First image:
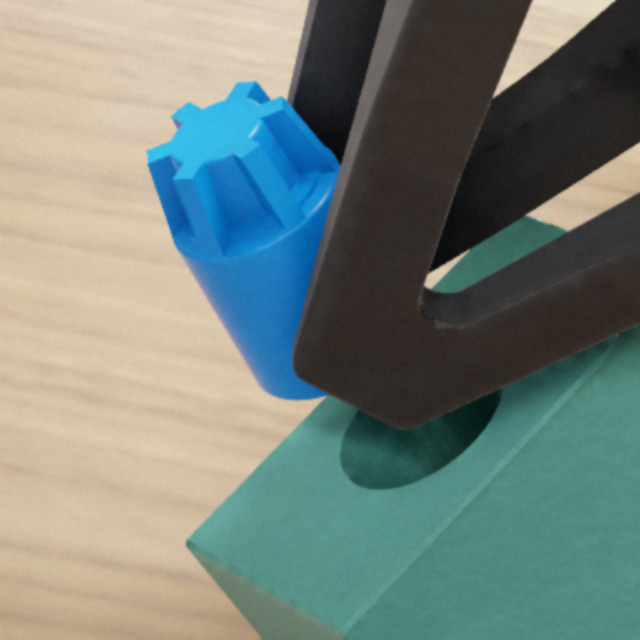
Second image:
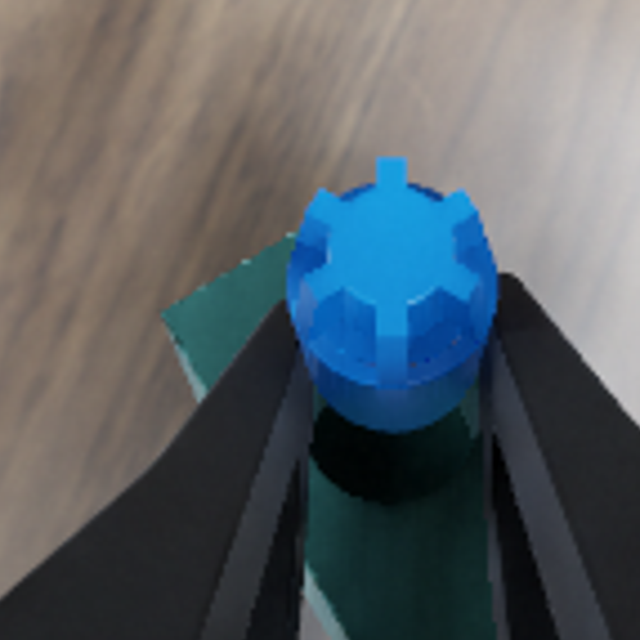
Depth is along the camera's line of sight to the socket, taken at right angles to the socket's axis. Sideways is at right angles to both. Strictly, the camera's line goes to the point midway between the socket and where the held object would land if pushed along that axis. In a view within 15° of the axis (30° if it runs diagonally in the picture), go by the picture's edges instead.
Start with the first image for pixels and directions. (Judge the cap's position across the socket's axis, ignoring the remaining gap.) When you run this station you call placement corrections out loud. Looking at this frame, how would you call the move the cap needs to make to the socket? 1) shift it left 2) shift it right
2

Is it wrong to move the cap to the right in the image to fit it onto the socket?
No

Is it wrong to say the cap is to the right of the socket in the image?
Yes

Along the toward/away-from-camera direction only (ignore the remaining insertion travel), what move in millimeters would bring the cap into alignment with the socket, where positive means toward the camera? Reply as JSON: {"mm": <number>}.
{"mm": 1}

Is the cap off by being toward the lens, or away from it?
Away from the lens, 1 mm.

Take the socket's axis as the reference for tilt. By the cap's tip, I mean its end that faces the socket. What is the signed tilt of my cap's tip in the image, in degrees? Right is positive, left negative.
-7°

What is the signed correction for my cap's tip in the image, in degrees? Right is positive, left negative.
7°

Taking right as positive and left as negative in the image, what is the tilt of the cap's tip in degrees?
-7°
